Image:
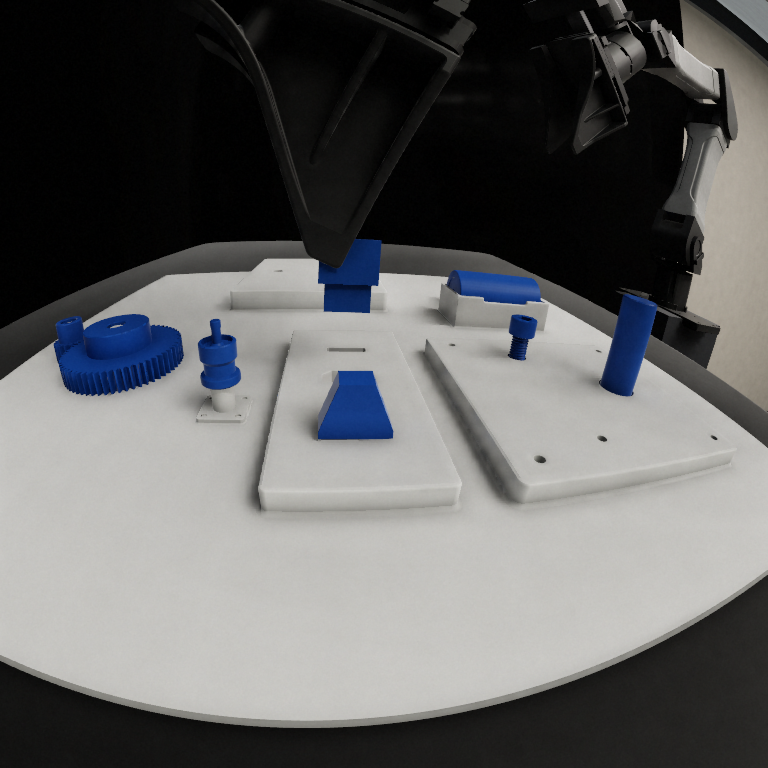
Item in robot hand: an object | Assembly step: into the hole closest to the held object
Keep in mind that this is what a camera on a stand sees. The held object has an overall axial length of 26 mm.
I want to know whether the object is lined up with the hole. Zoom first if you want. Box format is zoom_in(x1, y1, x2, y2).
zoom_in(260, 230, 450, 420)
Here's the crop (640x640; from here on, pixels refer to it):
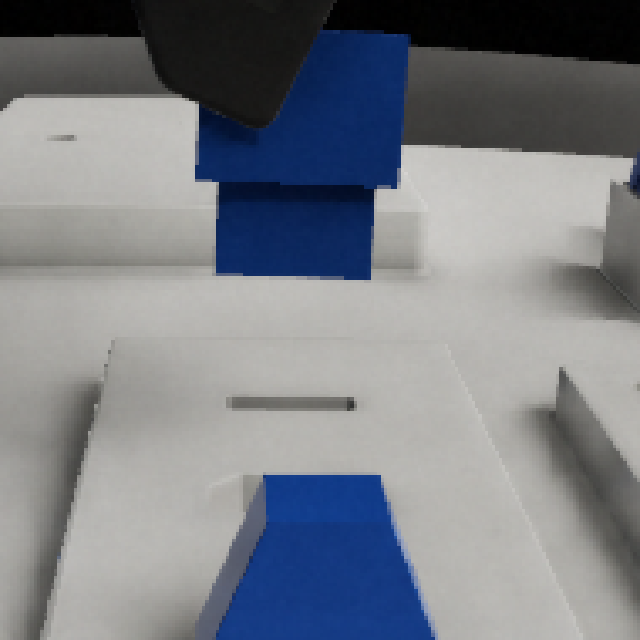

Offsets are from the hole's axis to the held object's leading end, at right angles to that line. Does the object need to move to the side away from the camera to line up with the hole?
No

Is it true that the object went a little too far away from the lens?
Yes

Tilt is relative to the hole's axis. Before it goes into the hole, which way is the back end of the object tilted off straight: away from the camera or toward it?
The back end is tilted 4° away from the camera.

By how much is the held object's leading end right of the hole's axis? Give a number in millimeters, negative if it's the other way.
-1.1

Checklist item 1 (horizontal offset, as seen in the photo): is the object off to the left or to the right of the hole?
Left
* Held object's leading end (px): (291, 270)
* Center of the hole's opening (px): (294, 491)
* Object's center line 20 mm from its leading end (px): (300, 86)
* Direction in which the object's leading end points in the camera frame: [-0.07, 0.93, 0.37]
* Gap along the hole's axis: 23.1 mm
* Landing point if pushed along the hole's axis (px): (284, 463)
